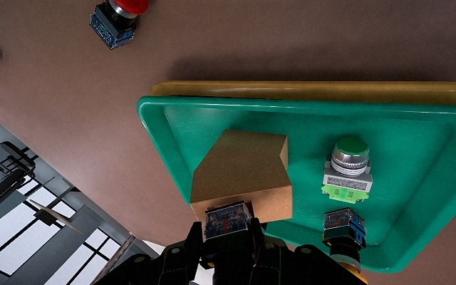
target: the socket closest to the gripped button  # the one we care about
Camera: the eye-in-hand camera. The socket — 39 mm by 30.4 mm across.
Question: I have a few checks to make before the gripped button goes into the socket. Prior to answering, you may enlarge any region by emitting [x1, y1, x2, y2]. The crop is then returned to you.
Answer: [180, 155, 310, 285]
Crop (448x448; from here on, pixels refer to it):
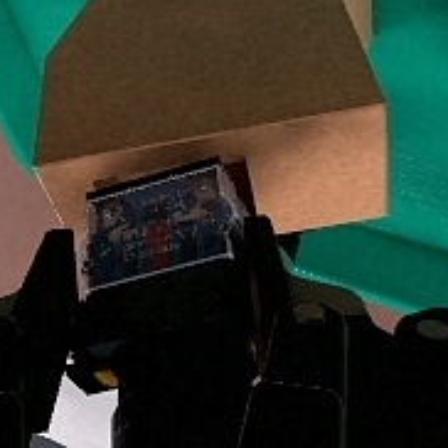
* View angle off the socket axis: 56°
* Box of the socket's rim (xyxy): [91, 153, 258, 245]
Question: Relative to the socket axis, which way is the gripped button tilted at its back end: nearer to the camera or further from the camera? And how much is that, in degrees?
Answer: 0°
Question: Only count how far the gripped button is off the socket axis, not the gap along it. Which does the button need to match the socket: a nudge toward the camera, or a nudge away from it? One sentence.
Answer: It needs a nudge away from the camera.
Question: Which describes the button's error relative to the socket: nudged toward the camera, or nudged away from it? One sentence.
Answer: It's nudged toward the camera.
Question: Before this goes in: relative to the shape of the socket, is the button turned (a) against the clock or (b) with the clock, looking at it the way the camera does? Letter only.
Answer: a
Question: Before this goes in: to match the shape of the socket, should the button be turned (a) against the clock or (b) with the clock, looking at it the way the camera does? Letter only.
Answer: b
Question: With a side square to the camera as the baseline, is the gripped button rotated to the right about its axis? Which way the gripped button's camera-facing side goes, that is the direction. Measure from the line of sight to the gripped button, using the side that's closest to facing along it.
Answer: No
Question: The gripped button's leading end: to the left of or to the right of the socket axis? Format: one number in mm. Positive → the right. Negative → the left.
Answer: -2
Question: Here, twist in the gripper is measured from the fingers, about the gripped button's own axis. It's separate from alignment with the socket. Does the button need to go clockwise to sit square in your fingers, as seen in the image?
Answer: Yes
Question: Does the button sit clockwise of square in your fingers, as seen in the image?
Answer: No
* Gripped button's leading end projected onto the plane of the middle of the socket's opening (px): x=170, y=191
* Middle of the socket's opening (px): x=178, y=202
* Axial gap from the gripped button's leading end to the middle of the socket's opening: 4 mm
